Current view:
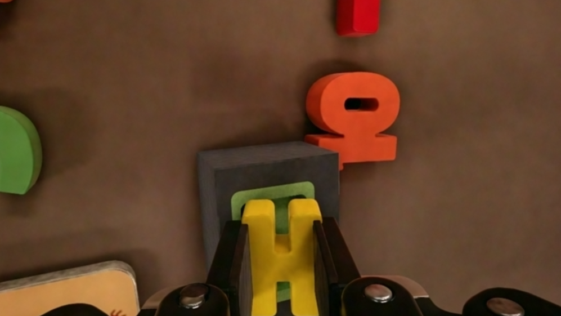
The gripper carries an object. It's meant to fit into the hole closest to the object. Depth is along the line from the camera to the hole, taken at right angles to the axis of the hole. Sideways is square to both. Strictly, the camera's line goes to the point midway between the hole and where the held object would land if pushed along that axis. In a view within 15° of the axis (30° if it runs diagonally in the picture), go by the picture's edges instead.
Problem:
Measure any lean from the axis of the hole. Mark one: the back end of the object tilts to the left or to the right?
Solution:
left

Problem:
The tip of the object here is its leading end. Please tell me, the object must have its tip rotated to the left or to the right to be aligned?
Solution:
To the left.

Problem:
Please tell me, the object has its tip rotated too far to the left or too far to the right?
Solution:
Too far to the right.

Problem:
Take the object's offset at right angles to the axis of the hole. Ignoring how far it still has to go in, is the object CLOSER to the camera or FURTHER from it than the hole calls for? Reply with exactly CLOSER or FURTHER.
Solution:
CLOSER

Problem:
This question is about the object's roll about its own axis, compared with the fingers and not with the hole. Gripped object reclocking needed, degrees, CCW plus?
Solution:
+2°

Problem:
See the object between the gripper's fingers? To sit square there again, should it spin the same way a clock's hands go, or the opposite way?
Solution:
It should spin the opposite way to a clock's hands, by 2°.
